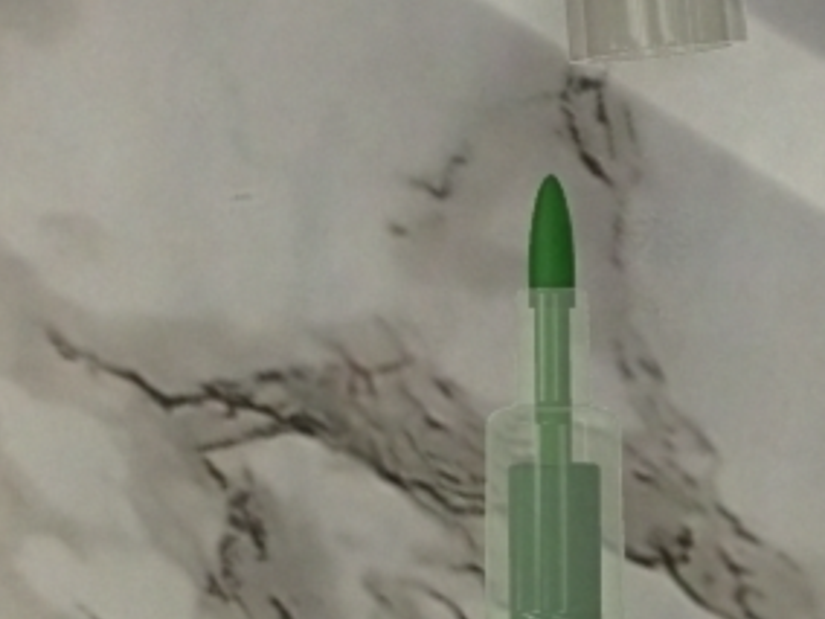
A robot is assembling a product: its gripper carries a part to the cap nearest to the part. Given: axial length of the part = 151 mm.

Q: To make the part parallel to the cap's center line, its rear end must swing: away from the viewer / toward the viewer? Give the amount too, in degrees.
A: 3° away
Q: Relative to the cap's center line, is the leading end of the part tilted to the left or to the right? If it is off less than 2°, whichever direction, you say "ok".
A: Right
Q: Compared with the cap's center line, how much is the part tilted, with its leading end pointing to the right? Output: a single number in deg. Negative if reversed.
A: 6
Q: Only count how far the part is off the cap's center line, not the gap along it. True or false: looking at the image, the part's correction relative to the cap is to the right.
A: True
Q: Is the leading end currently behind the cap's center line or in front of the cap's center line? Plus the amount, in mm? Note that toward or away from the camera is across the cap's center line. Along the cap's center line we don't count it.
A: Can't tell exactly from this view: somewhere between 15.0 mm in front and 3.0 mm in front. A closer look or another angle would help.
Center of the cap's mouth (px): (658, 52)
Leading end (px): (550, 173)
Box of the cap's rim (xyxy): [586, 42, 731, 61]
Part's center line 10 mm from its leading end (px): (552, 357)
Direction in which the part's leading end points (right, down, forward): [-0.01, -0.99, -0.14]
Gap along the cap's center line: 6.2 mm
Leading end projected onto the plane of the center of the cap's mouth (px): (537, 58)
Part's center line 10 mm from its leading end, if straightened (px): (572, 355)
